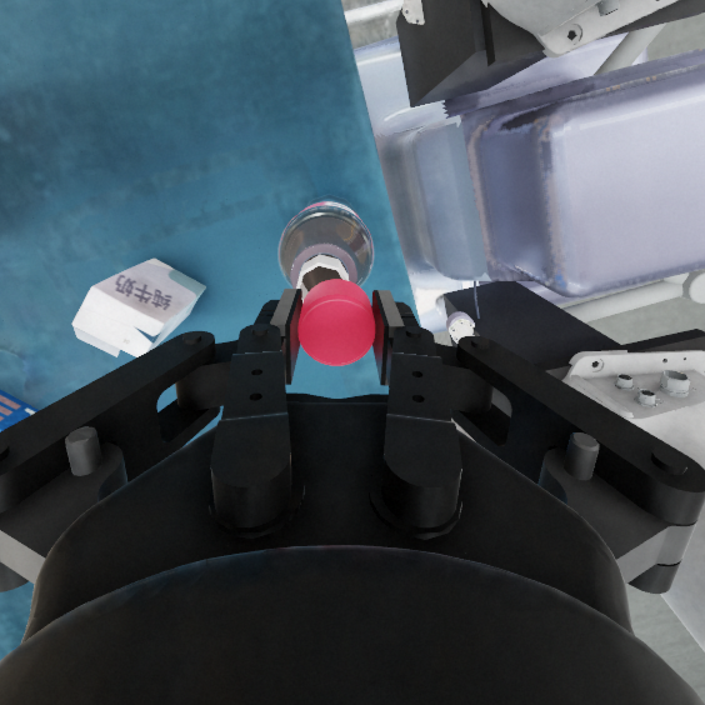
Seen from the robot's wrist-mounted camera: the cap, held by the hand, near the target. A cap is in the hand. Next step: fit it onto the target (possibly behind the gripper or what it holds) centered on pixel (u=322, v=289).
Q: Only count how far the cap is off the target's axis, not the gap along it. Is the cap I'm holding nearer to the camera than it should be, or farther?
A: It's farther than it should be.
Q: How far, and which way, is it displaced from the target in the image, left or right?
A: 7 mm right
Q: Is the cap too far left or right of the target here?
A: right
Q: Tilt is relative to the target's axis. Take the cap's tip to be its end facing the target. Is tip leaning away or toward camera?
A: toward
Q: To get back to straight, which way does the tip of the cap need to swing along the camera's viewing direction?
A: Away from the camera
